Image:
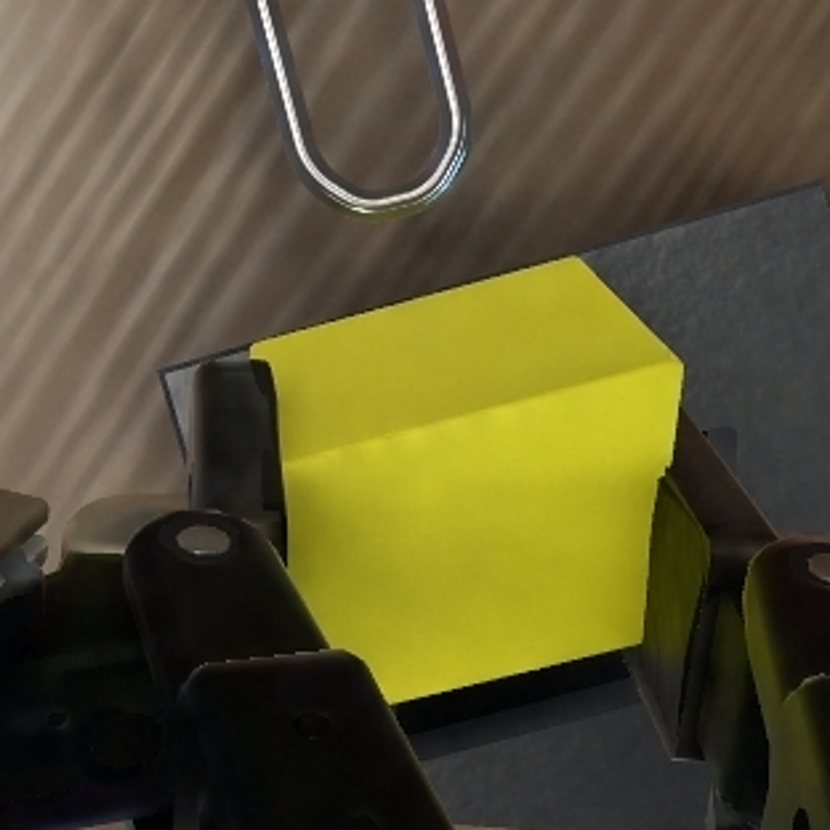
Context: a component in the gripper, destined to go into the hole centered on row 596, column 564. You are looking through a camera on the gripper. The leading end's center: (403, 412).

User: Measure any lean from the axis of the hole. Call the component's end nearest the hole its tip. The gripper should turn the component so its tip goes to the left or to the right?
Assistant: So the tip goes to the right.
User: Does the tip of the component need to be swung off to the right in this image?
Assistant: Yes.
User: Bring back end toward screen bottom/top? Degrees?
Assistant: Toward screen top, 17°
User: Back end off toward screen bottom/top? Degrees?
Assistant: Toward screen bottom, 17°
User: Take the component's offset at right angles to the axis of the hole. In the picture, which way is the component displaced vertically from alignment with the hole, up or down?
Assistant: Up
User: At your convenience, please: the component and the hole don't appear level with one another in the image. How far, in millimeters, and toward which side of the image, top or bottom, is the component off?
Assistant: Toward the top, 21.9 mm
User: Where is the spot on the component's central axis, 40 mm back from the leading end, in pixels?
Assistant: (457, 556)
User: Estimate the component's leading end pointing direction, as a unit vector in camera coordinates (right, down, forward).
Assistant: [0.05, -0.23, 0.97]
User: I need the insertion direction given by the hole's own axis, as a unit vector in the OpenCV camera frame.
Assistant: [0.10, 0.06, 0.99]
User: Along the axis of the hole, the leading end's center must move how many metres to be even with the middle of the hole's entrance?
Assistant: Hard to tell from nearly end-on: roughly 0.0000 to 0.0160 m. A look from the side would settle it.
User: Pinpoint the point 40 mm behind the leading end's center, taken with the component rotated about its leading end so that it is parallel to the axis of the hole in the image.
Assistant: (440, 432)
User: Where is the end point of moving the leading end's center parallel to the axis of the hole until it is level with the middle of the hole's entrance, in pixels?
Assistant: (399, 411)
